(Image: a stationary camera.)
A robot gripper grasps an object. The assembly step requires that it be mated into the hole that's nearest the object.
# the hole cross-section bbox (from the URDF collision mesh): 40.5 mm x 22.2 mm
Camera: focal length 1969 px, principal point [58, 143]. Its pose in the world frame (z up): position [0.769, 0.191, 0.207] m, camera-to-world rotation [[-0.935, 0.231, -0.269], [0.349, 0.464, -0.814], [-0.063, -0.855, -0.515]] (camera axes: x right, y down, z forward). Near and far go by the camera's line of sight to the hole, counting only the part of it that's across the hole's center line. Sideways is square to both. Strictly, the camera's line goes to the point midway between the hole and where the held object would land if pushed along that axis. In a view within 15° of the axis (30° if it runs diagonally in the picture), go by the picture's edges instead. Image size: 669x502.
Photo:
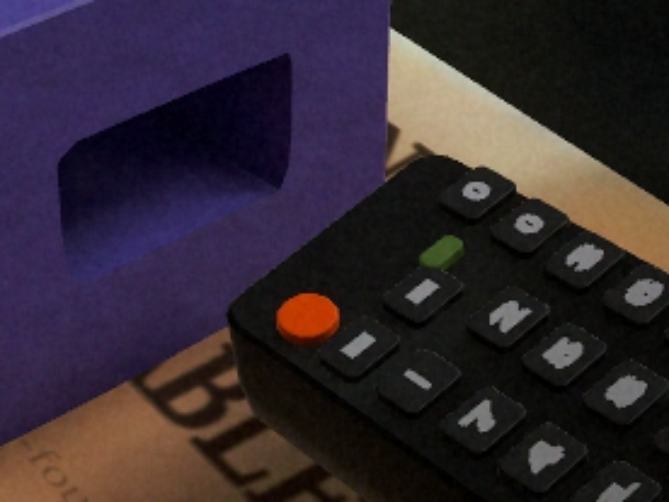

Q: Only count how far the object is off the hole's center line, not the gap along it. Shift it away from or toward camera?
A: Toward

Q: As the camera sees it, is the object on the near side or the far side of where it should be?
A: the far side

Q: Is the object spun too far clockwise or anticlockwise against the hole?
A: anticlockwise

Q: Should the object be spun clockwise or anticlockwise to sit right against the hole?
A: clockwise

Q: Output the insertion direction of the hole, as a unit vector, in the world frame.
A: [0.27, -0.96, 0.00]

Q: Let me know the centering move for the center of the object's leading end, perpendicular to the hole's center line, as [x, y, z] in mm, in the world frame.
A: [1.0, 0.3, 3.1]

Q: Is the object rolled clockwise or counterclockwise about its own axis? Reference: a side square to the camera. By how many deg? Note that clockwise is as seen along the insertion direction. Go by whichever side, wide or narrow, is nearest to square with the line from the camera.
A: Clockwise, 33°

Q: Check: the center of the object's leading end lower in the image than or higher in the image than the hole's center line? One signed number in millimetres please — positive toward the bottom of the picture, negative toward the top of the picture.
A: 1.4

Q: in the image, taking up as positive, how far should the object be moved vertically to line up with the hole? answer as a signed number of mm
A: +1.4 mm

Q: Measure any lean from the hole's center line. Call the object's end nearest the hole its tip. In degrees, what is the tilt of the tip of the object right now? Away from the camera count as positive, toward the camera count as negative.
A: -4°

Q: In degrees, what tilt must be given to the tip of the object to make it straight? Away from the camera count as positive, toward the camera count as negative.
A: +4°

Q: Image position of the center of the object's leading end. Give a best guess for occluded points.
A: [331, 274]

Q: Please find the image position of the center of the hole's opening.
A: [180, 168]

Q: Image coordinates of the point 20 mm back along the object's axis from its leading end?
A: [450, 351]

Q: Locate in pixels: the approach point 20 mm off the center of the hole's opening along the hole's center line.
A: [279, 229]

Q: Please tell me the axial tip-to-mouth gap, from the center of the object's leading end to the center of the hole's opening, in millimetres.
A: 28.6 mm

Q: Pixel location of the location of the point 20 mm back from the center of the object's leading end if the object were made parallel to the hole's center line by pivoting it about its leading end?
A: [447, 346]

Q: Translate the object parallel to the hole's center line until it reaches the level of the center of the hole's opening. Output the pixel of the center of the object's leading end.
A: [187, 184]

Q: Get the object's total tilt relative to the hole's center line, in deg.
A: 4°
